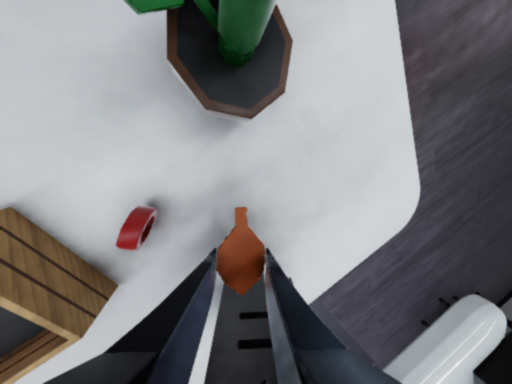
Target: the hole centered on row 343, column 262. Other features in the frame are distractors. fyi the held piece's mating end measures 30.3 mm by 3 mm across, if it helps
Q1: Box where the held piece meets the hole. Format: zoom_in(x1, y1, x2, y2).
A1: zoom_in(140, 154, 370, 384)
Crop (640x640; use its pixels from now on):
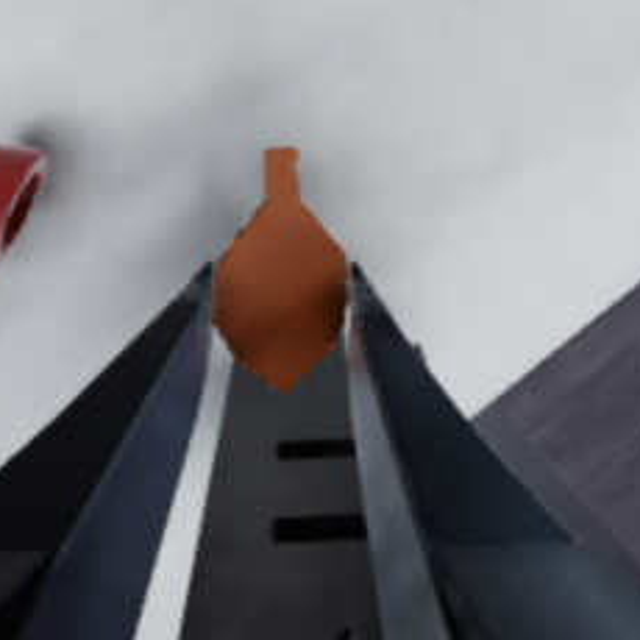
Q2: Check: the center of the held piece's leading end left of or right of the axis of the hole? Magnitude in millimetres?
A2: 12.6 mm left
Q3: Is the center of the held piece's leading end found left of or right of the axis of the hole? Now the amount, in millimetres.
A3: 12.6 mm left
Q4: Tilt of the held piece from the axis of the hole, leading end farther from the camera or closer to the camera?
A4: closer
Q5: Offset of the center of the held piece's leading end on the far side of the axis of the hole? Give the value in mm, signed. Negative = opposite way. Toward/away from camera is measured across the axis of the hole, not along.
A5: 11.0
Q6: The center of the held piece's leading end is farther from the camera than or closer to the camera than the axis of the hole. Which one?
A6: farther
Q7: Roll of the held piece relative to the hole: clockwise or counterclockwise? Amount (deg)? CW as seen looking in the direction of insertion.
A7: 6 degrees counterclockwise
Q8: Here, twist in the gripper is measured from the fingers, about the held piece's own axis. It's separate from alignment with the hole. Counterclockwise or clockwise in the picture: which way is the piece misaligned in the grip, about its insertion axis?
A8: counterclockwise
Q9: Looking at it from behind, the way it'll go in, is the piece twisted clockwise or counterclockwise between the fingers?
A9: counterclockwise
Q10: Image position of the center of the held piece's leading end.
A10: [283, 390]
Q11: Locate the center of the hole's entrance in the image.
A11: [340, 527]
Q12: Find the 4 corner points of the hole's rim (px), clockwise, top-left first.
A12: [271, 518], [407, 510], [411, 536], [270, 544]
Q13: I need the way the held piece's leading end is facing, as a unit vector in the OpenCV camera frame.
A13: [0.01, 1.00, 0.02]
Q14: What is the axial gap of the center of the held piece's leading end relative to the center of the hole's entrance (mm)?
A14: 28.3
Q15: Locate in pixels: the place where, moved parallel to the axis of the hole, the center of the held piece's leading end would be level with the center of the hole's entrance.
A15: [287, 476]
